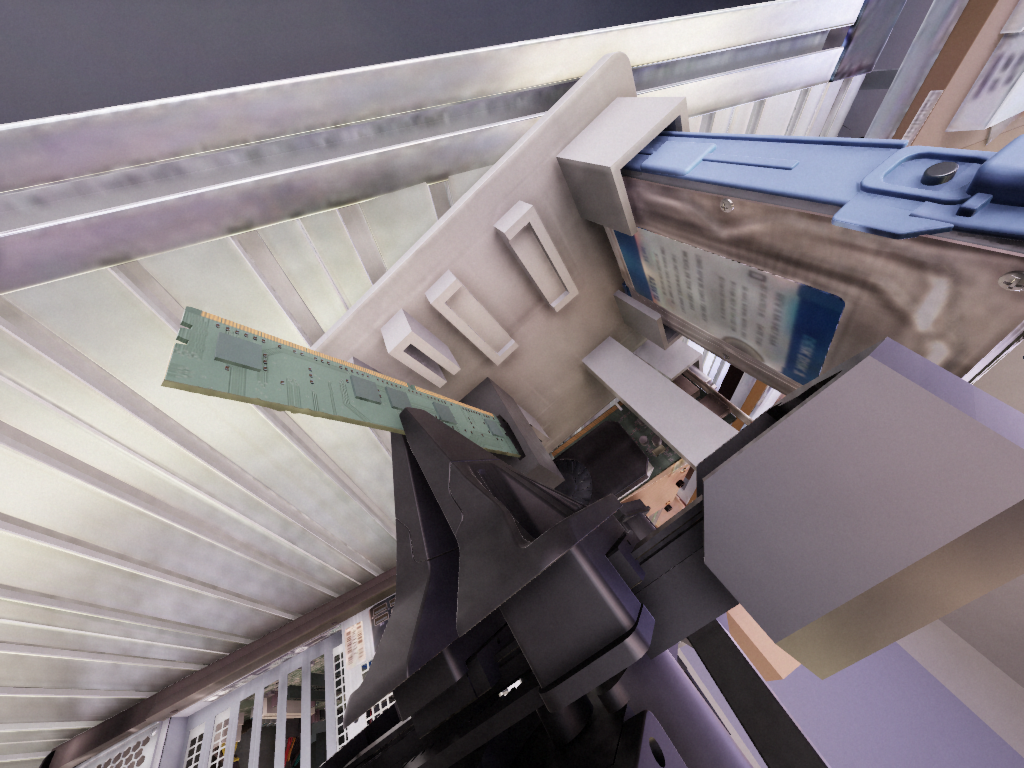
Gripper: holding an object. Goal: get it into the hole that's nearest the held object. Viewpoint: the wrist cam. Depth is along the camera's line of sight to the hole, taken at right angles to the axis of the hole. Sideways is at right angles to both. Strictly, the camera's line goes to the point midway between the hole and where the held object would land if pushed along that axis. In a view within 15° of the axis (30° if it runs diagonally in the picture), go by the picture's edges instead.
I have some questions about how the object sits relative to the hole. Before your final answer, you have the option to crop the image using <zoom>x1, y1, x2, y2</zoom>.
<zoom>350, 210, 640, 500</zoom>
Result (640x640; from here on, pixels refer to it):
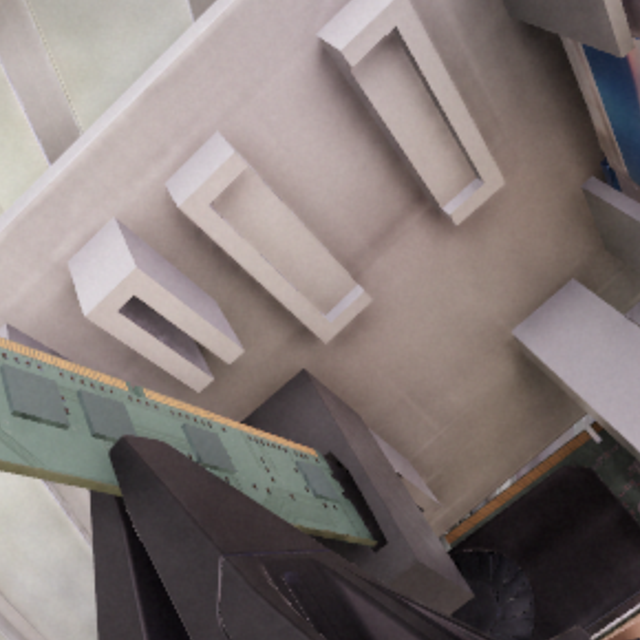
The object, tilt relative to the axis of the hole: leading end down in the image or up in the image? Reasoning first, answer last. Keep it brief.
Leading end at (346, 496)
50 mm back along its center line: (200, 454)
If it were straight, that would be at (216, 410)
The difference has a component of 45.4 px down in the image
At about 5.08 px/mm, that's 45.4 / 5.08 = 8.9 mm
Its back end leans asin(8.9 / 50) = 10° that way, so its leading end points up in the image
So: up
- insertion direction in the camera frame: [0.51, 0.46, 0.72]
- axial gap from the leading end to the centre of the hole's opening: 2.2 mm
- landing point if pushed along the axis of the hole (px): (350, 499)
